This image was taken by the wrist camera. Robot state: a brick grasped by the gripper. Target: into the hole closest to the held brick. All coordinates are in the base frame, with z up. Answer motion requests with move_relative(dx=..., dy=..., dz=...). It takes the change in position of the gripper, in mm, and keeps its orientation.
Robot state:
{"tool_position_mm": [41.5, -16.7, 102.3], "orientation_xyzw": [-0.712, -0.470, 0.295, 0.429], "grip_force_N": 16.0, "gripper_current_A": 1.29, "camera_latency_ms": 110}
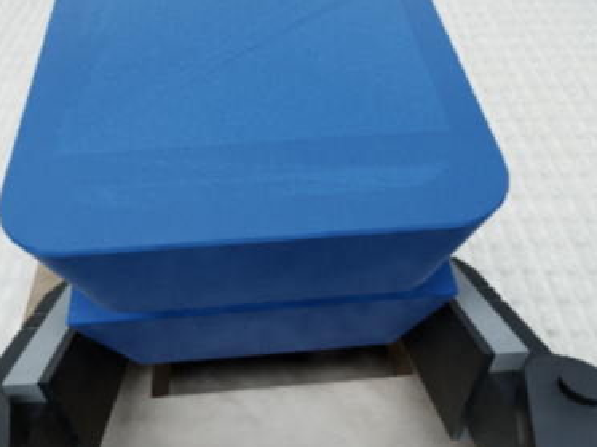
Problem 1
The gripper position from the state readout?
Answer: [41.5, -16.7, 102.3]
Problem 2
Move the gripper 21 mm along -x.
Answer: move_relative(dx=-21.0, dy=0.0, dz=0.0)
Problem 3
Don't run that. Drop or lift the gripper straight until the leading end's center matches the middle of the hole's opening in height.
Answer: move_relative(dx=0.0, dy=0.0, dz=-3.7)
